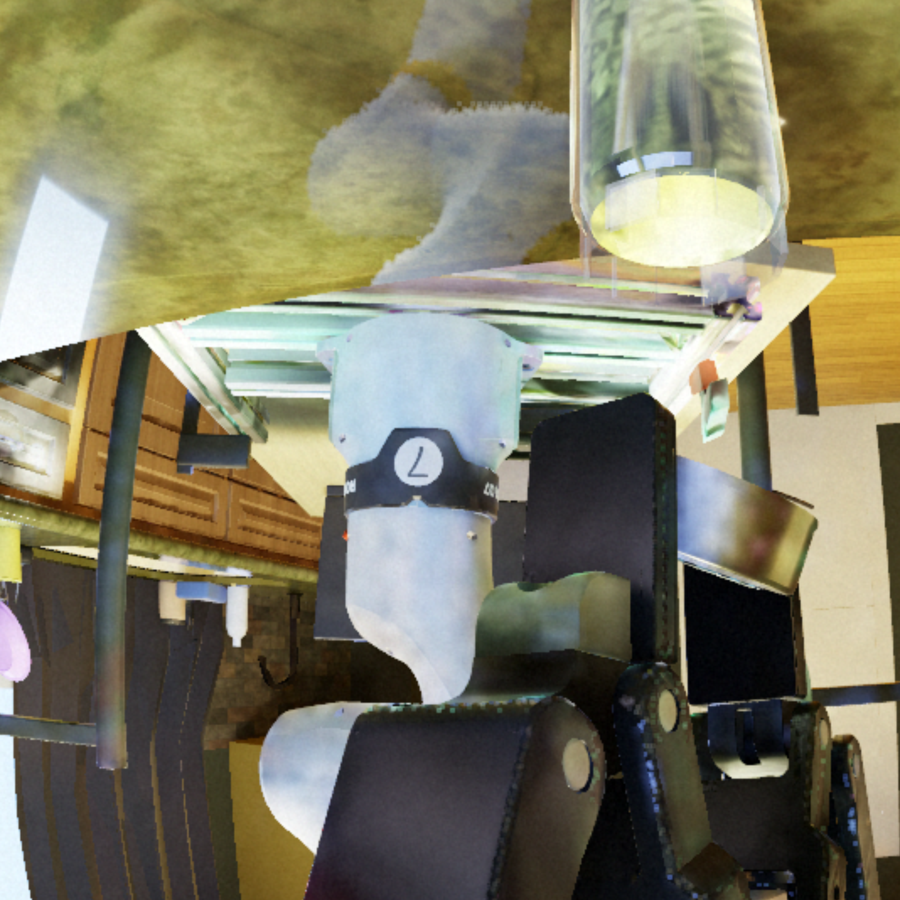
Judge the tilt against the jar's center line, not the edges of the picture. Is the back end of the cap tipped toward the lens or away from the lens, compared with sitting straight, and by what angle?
Away from the lens, 4°
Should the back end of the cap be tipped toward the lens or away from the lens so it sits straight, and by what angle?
Toward the lens, 4°
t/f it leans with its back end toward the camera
false
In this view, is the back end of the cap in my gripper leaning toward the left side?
Yes
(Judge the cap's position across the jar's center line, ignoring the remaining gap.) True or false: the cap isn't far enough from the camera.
True
